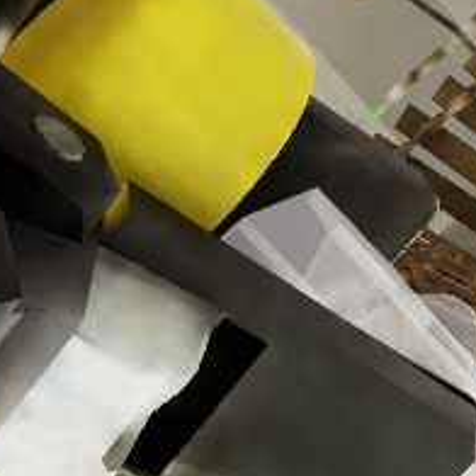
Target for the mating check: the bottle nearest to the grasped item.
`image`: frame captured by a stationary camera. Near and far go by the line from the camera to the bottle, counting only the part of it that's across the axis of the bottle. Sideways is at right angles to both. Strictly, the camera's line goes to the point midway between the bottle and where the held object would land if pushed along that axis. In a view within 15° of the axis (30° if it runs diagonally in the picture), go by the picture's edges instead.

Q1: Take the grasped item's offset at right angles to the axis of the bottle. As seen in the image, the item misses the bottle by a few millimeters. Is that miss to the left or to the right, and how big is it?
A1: To the right, 4.5 mm
